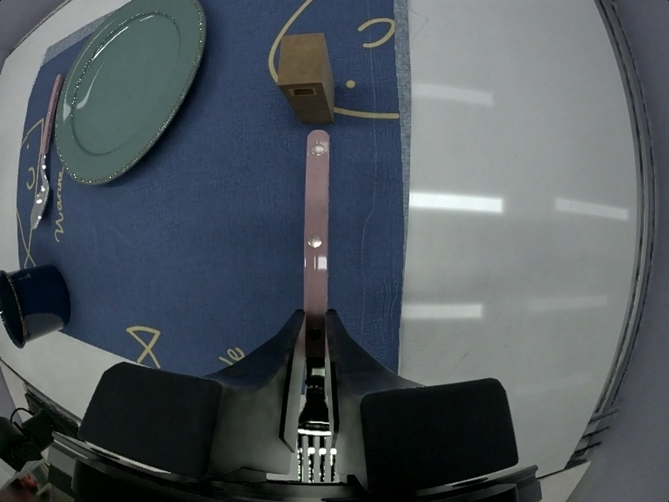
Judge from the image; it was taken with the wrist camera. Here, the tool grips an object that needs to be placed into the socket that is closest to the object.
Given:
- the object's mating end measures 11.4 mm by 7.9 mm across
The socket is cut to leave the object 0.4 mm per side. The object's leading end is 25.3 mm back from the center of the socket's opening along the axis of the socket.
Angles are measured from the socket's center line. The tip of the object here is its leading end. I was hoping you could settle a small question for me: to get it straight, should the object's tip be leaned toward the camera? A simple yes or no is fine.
Yes
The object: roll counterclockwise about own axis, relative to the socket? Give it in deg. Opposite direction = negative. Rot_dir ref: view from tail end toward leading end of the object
-5.3
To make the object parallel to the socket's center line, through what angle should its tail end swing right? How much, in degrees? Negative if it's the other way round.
0.4
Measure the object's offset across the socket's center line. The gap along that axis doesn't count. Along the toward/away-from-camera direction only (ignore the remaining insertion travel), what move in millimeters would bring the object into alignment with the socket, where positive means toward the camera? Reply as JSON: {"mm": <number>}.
{"mm": -3.2}
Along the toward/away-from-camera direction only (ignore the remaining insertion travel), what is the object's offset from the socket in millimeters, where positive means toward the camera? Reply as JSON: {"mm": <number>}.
{"mm": 3.2}
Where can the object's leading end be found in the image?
x=318, y=132
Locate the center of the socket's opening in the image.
x=302, y=92
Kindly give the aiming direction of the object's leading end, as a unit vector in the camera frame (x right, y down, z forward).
[0.01, -1.00, 0.01]
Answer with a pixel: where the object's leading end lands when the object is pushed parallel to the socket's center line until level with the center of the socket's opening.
x=320, y=90
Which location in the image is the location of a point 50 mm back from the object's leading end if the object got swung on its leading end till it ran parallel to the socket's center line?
x=316, y=225
